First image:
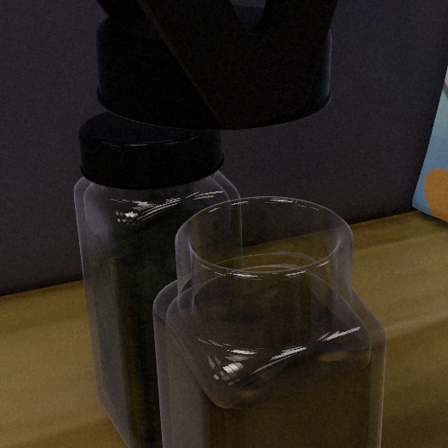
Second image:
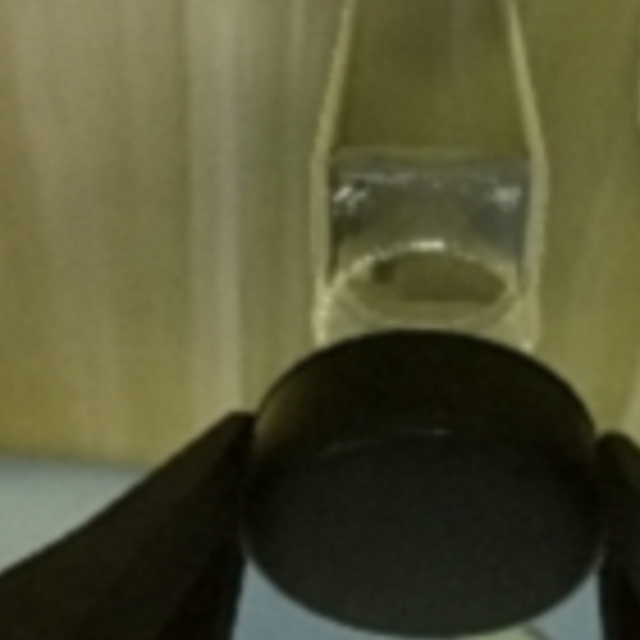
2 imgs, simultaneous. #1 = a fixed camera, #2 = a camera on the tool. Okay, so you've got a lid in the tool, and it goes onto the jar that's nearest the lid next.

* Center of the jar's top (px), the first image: (264, 230)
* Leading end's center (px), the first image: (216, 93)
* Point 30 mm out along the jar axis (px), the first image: (263, 94)
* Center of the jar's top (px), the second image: (426, 330)
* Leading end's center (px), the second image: (423, 450)
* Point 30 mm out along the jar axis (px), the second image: (424, 489)
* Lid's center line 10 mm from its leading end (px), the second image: (421, 522)
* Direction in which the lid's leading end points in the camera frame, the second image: [0.04, -0.54, 0.84]
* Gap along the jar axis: 31.6 mm
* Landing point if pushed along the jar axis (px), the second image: (425, 284)
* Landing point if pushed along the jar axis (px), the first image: (221, 241)

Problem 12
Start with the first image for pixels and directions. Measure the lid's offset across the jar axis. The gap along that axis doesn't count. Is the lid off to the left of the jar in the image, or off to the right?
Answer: It's off to the left.

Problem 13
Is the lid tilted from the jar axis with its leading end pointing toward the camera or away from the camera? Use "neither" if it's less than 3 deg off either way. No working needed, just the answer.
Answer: neither

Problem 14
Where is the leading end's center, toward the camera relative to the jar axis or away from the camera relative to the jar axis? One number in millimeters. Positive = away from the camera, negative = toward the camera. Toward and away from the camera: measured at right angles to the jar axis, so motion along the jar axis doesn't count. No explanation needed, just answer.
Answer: -4.2

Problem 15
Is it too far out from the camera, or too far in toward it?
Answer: Too far in toward the camera, 4.2 mm.

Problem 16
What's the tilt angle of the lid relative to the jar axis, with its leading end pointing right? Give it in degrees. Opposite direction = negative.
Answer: -2

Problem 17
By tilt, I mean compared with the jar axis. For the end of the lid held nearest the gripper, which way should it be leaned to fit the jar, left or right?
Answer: left
